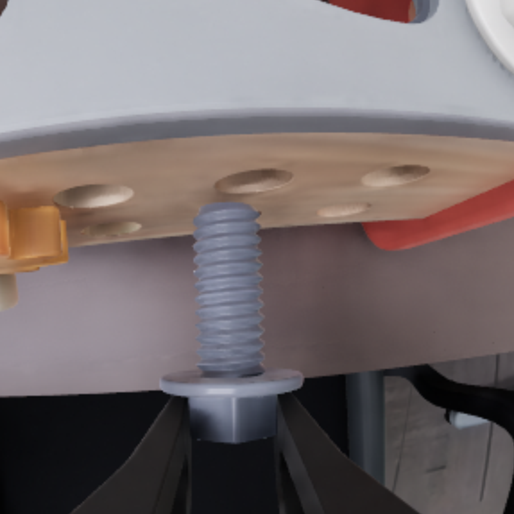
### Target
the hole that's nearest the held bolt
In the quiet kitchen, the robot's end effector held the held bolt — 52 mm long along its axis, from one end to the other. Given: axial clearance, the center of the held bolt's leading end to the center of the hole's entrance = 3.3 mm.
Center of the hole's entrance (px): [254, 181]
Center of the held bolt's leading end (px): [228, 208]
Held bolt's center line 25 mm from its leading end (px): [231, 315]
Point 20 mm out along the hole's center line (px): [265, 272]
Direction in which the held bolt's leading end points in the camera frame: [-0.03, -1.00, 0.05]
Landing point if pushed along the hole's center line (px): [226, 195]

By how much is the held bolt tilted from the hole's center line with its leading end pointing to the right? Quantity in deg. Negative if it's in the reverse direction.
5

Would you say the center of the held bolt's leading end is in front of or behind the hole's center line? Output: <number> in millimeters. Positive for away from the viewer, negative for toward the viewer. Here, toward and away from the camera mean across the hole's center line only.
8.2

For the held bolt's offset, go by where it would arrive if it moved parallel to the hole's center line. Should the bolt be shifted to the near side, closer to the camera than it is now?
Yes
